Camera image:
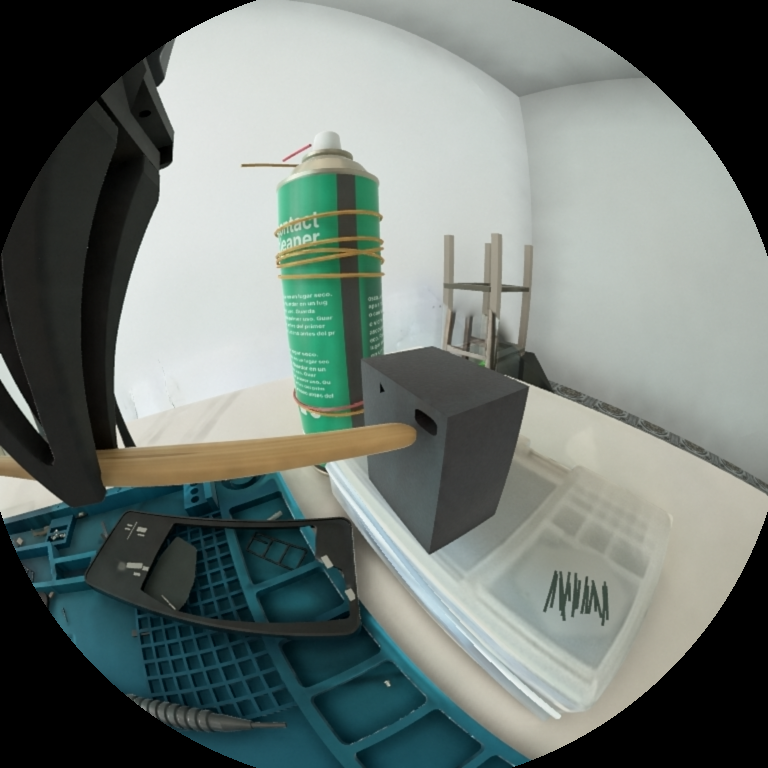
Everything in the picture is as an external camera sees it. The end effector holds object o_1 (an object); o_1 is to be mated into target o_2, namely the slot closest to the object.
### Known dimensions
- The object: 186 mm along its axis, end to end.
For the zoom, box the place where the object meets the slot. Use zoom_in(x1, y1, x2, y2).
zoom_in(270, 330, 470, 530)
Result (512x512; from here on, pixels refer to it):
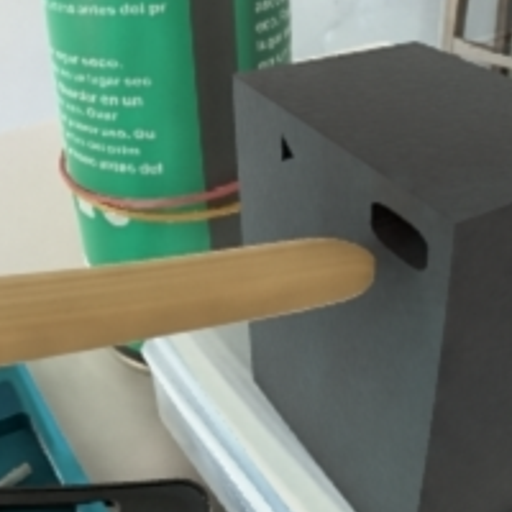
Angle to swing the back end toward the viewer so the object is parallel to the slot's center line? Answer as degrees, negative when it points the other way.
-4
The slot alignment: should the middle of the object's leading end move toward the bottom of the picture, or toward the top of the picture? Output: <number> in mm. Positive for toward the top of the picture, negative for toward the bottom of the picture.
1.7
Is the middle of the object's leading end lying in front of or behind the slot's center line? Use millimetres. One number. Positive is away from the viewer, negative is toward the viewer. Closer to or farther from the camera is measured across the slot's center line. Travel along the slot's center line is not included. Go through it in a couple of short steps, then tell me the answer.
Leading end at (368, 260), slot at (397, 235)
Gap along the axis ≈ 3.1 mm
Pushed straight in, it lands at (390, 253)
Its miss has a component of 12.9 px away from the viewer
Scale that way ≈ 4.38 px/mm
Offset = 12.9 / 4.38 = 2.9 mm
Answer: 2.9
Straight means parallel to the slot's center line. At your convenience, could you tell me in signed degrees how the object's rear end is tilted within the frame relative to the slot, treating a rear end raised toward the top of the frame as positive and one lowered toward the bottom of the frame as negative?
+7°
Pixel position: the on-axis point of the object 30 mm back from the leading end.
(112, 302)
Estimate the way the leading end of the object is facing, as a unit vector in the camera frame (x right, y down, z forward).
[0.89, -0.07, 0.46]
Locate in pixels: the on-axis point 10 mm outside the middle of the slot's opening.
(322, 260)
